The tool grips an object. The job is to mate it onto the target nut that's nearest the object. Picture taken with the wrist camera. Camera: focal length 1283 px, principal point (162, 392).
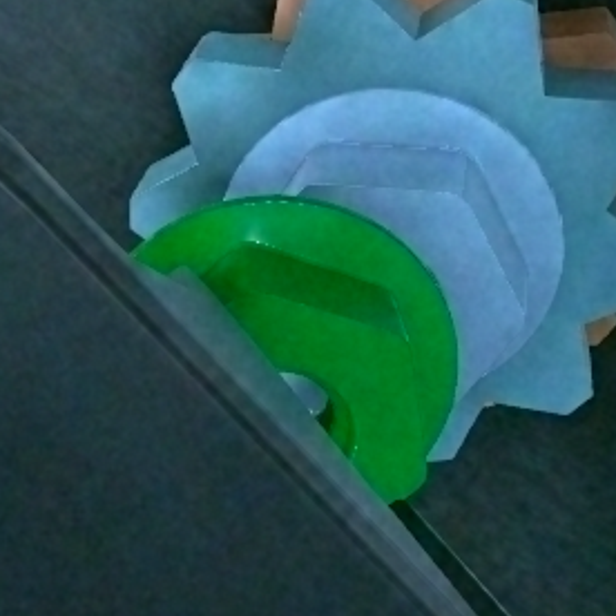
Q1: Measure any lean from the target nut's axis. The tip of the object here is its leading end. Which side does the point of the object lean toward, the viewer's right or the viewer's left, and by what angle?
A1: The viewer's left, 12°

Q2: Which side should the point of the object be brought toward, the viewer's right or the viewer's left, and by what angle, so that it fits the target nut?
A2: The viewer's right, 12°

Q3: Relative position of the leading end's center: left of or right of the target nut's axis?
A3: left

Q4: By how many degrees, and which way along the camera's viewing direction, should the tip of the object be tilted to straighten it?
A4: 7° toward the camera

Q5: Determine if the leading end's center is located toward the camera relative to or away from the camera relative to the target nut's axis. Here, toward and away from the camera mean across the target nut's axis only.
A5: away

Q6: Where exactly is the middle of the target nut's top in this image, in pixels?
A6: (372, 309)

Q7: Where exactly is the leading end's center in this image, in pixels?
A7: (267, 370)

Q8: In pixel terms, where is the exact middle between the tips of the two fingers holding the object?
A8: (271, 419)

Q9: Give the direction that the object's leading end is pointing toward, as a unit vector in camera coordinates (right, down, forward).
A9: [0.01, -0.47, 0.88]

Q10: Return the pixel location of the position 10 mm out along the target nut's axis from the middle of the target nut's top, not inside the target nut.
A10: (361, 366)

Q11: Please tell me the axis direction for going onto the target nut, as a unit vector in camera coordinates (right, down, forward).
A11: [0.23, -0.54, 0.81]

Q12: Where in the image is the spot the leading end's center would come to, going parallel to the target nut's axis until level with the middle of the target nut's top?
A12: (277, 337)
